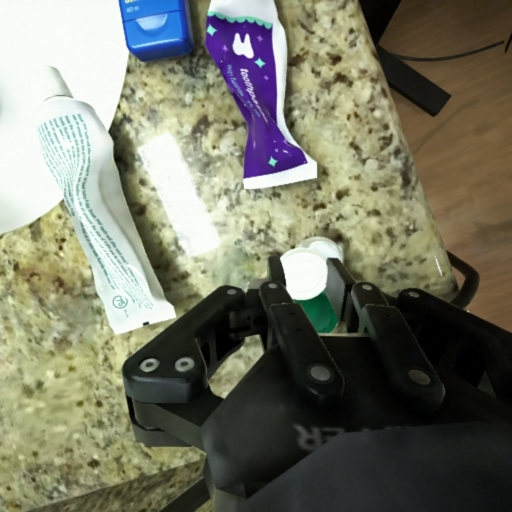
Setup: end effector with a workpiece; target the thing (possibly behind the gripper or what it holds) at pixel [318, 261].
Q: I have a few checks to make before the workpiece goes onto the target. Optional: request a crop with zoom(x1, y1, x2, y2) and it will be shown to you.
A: zoom(250, 190, 400, 340)
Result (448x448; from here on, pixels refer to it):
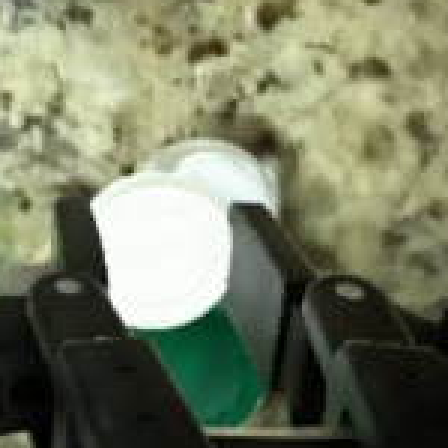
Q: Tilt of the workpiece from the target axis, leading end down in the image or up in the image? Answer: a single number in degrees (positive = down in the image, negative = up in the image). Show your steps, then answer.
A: Leading end at (152, 244)
10 mm back along its center line: (160, 265)
If it were straight, that would be at (155, 256)
The difference has a component of 9.8 px down in the image
At about 4.97 px/mm, that's 9.8 / 4.97 = 2.0 mm
Its rear end leans asin(2.0 / 10) = 12° that way, so its leading end points up in the image
Answer: -12
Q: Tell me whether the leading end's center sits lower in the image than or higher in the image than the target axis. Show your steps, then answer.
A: Leading end at (152, 244), target at (205, 214)
Gap along the axis ≈ 10.5 mm
Pushed straight on, it lands at (149, 234)
Its miss has a component of 21.0 px down in the image
Scale that way ≈ 4.49 px/mm
Offset = 21.0 / 4.49 = 4.7 mm
Answer: lower
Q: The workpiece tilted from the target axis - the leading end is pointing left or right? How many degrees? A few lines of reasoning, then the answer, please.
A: Leading end at (152, 244)
10 mm back along its center line: (160, 265)
If it were straight, that would be at (155, 256)
The difference has a component of 5.3 px right
At about 5.16 px/mm, that's 5.3 / 5.16 = 1.0 mm
Its rear end leans asin(1.0 / 10) = 6° that way, so its leading end points left
Answer: 6° left
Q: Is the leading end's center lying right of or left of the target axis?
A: left
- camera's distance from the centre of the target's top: 18.5 cm
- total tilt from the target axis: 13°
